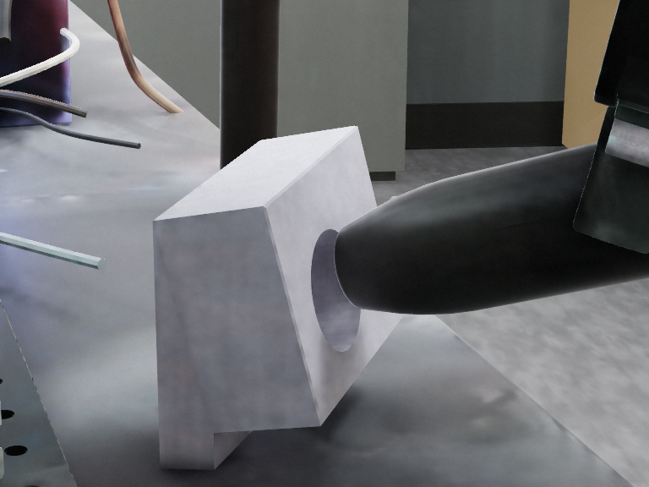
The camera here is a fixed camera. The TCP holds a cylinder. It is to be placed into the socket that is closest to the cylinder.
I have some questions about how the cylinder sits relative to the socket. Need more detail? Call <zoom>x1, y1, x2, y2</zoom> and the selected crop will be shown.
<zoom>250, 107, 630, 487</zoom>
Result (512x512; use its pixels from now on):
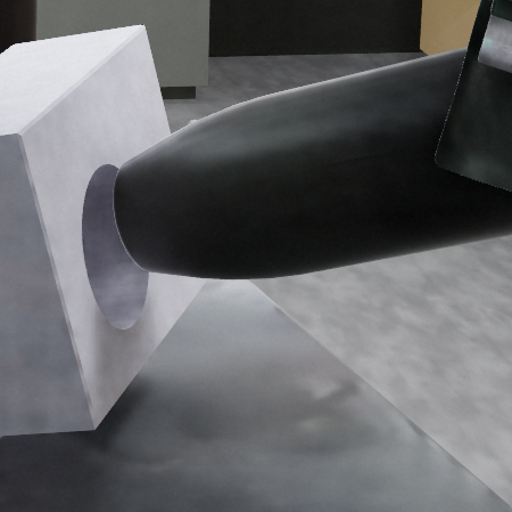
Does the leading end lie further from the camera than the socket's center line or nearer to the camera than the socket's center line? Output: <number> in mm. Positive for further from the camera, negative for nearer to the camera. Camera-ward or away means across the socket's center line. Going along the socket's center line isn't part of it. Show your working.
Leading end at [135, 217], socket at [116, 246]
Gap along the axis ≈ 4.1 mm
Pushed straight in, it lands at [119, 219]
Its miss has a component of 5.5 px further from the camera
Scale that way ≈ 1.76 px/mm
Offset = 5.5 / 1.76 = 3.1 mm
=> 3.1
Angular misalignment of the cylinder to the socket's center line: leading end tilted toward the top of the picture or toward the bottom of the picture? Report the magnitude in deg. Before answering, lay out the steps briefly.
Leading end at [135, 217]
50 mm back along its center line: [341, 173]
If it were straight, that would be at [348, 193]
The difference has a component of 20.5 px toward the top of the picture
At about 4.66 px/mm, that's 20.5 / 4.66 = 4.4 mm
Its tail end leans asin(4.4 / 50) = 5° that way, so its leading end points toward the bottom of the picture
=> Down, 5°
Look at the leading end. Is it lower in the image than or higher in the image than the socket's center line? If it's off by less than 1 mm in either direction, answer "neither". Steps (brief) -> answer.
Leading end at [135, 217], socket at [116, 246]
Gap along the axis ≈ 4.1 mm
Pushed straight in, it lands at [119, 219]
Its miss has a component of 27.2 px toward the top of the picture
Scale that way ≈ 4.44 px/mm
Offset = 27.2 / 4.44 = 6.1 mm
=> Higher
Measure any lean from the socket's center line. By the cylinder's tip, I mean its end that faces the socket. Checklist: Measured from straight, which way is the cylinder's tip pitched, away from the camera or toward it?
The tip is pitched 3° away from the camera.
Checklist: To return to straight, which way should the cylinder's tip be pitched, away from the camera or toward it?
The tip should be pitched 3° toward the camera.
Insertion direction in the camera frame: [-0.91, 0.11, 0.40]
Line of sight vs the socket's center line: 67°
